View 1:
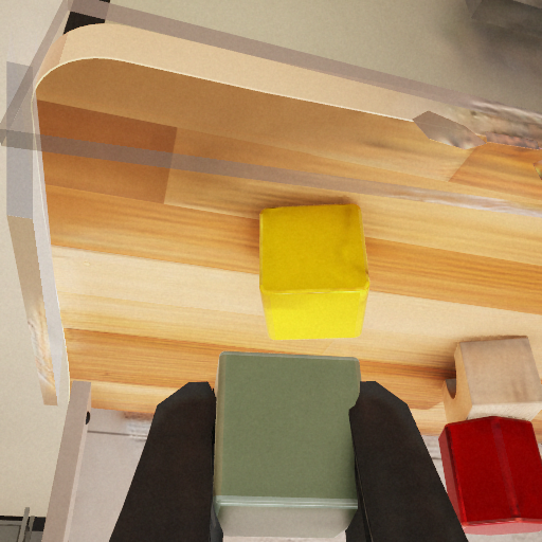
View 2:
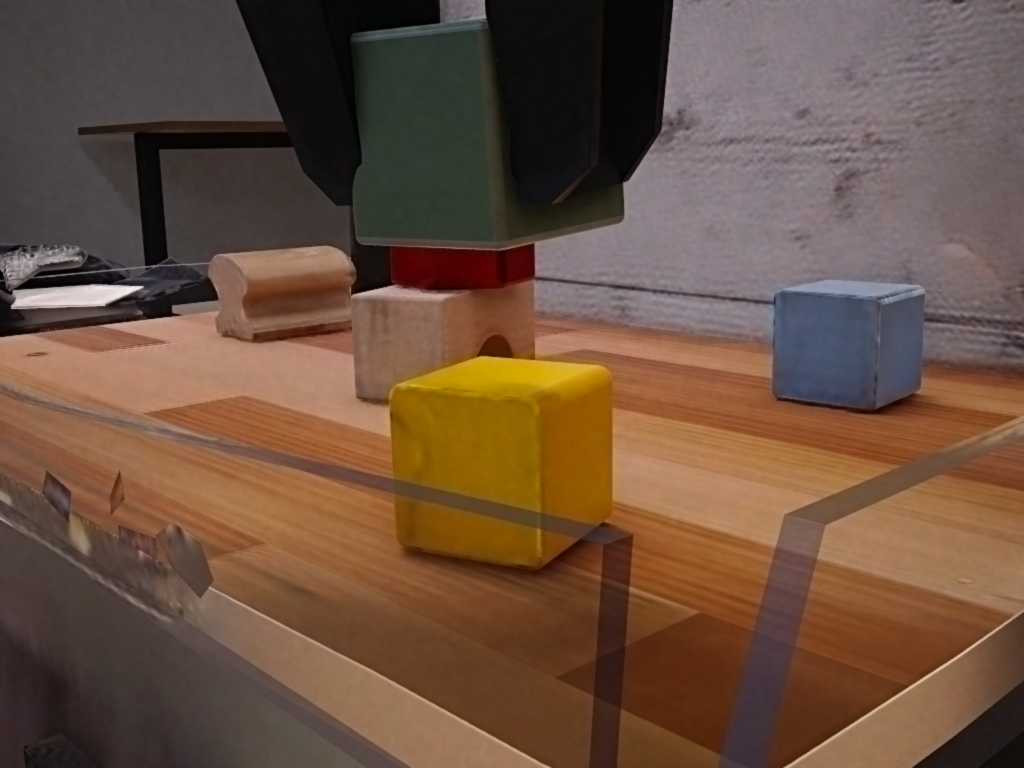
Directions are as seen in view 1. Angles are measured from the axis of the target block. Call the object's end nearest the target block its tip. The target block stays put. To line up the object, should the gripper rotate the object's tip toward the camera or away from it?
Rotate the tip 4.0° toward the camera.
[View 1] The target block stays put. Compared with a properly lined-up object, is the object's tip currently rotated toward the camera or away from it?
The tip is rotated 4.0° away from the camera.
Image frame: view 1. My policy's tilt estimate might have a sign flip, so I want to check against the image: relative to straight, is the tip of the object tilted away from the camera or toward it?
The tip is tilted away from the camera.
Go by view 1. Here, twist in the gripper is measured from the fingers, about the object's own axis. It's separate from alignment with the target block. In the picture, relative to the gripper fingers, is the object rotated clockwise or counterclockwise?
It's rotated clockwise.
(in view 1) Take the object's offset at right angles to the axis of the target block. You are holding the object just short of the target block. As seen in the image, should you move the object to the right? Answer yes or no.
Yes
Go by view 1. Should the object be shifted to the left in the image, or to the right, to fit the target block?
It should be shifted to the right.
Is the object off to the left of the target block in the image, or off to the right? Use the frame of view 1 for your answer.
It's off to the left.
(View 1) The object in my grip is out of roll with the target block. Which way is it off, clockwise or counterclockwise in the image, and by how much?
Clockwise, by 12.3°.
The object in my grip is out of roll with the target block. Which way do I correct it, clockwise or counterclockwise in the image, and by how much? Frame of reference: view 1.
Counterclockwise, by 12.3°.
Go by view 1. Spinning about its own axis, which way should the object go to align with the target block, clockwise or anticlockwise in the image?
It should go anticlockwise.
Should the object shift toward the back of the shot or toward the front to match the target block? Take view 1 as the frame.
Toward the back
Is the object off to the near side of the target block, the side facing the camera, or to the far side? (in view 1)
near
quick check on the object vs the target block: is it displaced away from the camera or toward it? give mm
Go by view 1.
toward the camera, 19.3 mm
